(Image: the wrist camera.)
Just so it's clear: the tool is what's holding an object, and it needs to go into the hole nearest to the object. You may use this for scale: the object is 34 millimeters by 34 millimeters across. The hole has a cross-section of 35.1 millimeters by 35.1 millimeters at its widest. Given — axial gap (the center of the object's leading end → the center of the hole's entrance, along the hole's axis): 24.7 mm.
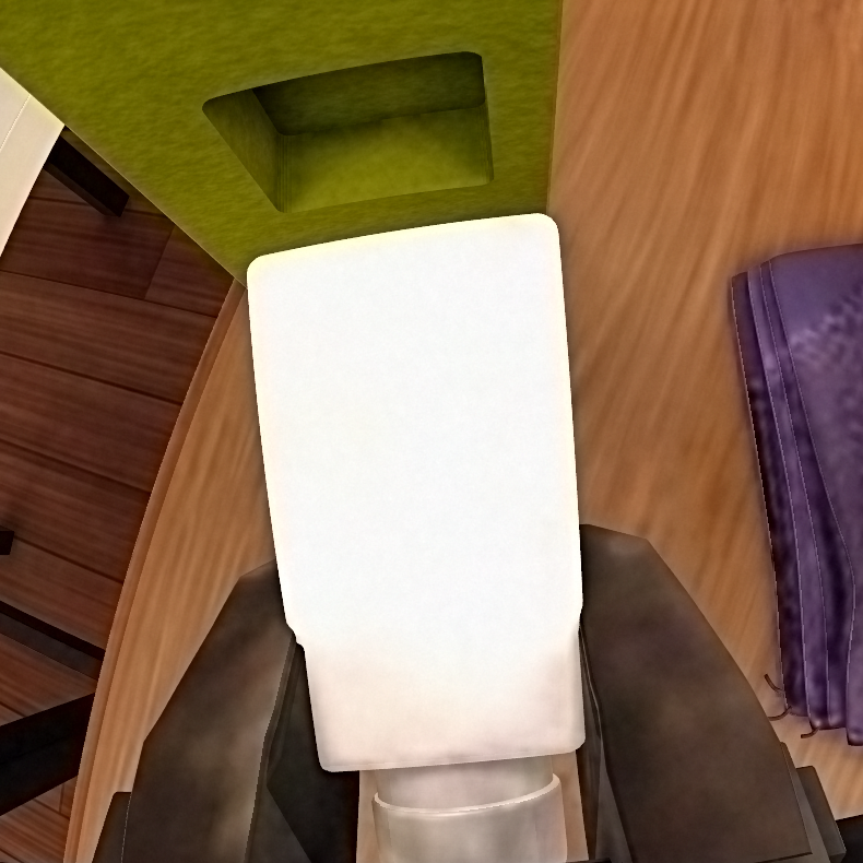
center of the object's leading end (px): (418, 292)
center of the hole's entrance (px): (363, 142)
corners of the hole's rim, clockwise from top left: (195, 102), (483, 49), (494, 183), (280, 215)
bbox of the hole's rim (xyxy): [195, 49, 494, 215]
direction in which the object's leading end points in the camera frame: [-0.10, -0.99, 0.08]
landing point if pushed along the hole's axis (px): (407, 131)
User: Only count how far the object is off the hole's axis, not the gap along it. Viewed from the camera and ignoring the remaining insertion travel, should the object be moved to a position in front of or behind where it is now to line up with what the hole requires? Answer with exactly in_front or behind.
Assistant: behind
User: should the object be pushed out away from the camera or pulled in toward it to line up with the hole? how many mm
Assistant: pushed out away from the camera, 2.1 mm
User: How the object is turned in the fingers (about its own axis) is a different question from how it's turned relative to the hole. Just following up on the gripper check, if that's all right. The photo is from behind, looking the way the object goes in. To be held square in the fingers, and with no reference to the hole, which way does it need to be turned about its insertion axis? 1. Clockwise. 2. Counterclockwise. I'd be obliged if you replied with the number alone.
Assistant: 1
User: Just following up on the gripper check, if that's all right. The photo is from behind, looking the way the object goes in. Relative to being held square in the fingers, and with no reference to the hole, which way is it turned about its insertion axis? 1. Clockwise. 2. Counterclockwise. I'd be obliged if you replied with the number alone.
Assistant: 2
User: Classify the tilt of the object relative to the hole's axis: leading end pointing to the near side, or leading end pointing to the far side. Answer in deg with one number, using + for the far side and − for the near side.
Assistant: 6
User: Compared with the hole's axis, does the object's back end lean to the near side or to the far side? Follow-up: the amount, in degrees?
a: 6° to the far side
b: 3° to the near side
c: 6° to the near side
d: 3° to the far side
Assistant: c
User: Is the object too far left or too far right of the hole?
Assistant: right
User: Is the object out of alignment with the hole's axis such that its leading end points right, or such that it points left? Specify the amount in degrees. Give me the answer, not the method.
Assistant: 0°
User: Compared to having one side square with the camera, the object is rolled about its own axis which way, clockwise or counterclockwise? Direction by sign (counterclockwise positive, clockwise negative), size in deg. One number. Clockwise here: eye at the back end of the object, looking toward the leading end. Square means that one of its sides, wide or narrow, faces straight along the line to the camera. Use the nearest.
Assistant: 7
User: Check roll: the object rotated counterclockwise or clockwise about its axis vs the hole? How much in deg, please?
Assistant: 0°
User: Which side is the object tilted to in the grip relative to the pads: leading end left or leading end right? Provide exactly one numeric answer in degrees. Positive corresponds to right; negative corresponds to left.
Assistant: -1
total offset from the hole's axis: 0.0065 m
